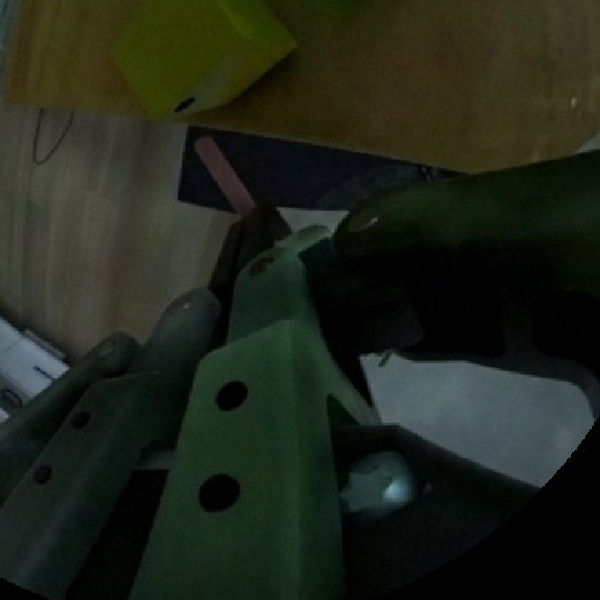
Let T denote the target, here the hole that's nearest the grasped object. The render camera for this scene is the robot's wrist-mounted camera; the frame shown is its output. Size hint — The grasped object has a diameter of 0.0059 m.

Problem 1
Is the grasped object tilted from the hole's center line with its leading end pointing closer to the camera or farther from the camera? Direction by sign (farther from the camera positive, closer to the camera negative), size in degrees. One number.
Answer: 1
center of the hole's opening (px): (185, 104)
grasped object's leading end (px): (200, 139)
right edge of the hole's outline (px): (194, 98)
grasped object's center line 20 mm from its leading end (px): (236, 194)
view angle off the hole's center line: 75 degrees
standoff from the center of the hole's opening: 12 mm
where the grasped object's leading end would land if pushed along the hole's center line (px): (179, 108)
